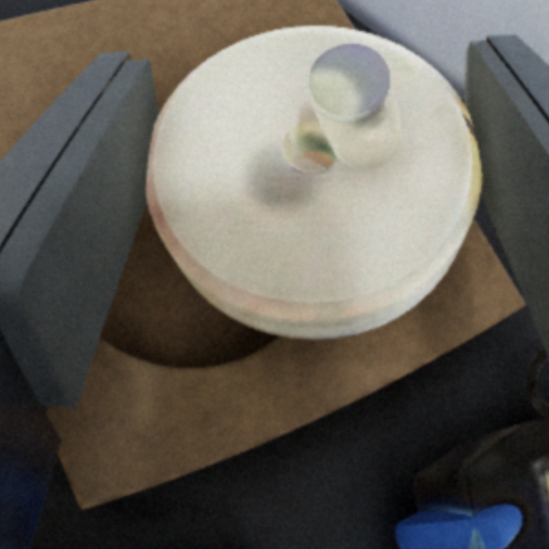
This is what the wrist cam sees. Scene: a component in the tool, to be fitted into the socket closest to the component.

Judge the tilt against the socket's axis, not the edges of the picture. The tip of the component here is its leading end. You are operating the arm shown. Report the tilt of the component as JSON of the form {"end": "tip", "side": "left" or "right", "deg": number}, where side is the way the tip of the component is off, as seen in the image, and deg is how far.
{"end": "tip", "side": "right", "deg": 14}
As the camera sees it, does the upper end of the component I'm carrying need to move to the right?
Yes
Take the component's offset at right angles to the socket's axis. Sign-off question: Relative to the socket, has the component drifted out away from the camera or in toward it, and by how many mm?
Out away from the camera, 4 mm
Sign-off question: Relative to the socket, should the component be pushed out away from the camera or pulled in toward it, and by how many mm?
In toward the camera, 4 mm
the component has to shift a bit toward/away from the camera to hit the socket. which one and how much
toward, 4 mm
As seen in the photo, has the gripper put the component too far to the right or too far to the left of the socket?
It has put it too far to the right.
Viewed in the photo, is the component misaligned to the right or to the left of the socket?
Right
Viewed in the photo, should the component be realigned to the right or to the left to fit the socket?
Left
